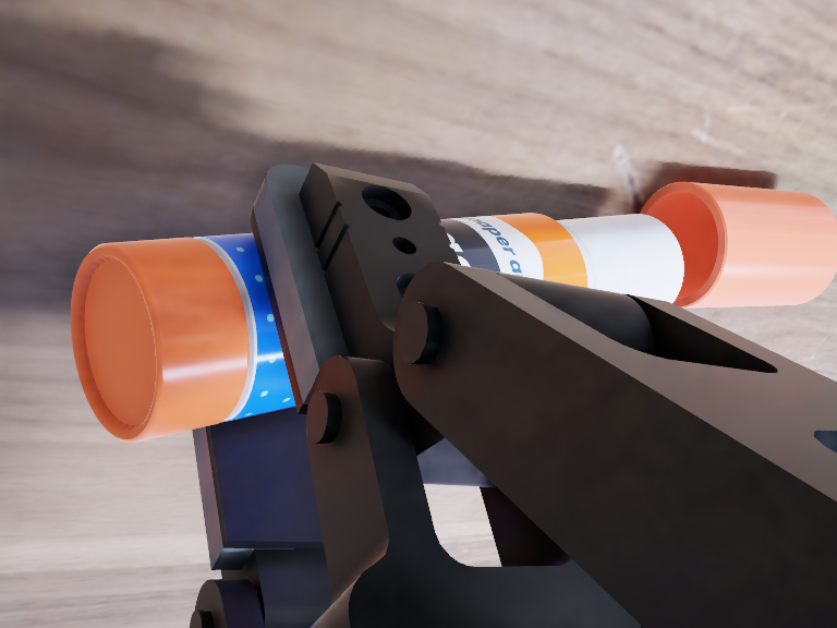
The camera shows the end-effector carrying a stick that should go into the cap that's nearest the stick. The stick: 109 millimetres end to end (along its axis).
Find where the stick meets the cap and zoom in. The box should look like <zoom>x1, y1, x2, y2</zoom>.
<zoom>450, 90, 810, 450</zoom>
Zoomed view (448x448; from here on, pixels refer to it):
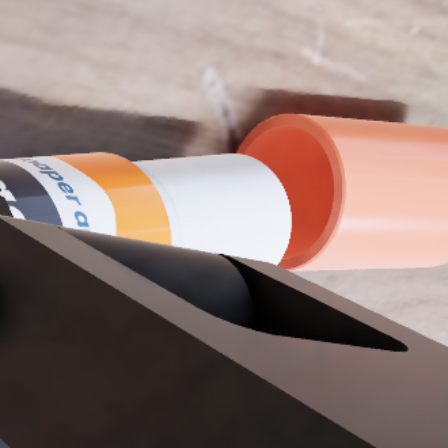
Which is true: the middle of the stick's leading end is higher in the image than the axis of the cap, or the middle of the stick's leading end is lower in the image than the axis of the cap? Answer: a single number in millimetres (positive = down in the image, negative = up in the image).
4.4
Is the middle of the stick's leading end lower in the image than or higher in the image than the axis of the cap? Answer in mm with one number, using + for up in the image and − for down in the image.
-4.4
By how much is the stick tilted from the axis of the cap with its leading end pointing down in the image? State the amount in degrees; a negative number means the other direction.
-5
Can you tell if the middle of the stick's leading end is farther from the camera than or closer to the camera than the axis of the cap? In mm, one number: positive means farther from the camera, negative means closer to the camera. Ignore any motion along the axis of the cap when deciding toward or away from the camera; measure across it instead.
2.1
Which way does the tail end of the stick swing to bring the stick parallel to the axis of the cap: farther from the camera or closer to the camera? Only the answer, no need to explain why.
Farther
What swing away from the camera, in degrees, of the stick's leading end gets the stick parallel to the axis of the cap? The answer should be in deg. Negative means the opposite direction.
-11
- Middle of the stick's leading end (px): [234, 219]
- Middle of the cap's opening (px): [281, 192]
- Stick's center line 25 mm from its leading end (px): [133, 234]
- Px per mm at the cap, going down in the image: 6.3
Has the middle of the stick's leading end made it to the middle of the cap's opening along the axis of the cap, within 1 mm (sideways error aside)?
No
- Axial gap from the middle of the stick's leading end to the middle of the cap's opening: 7.9 mm
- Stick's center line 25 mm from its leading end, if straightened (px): [109, 217]
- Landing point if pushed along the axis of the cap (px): [270, 219]
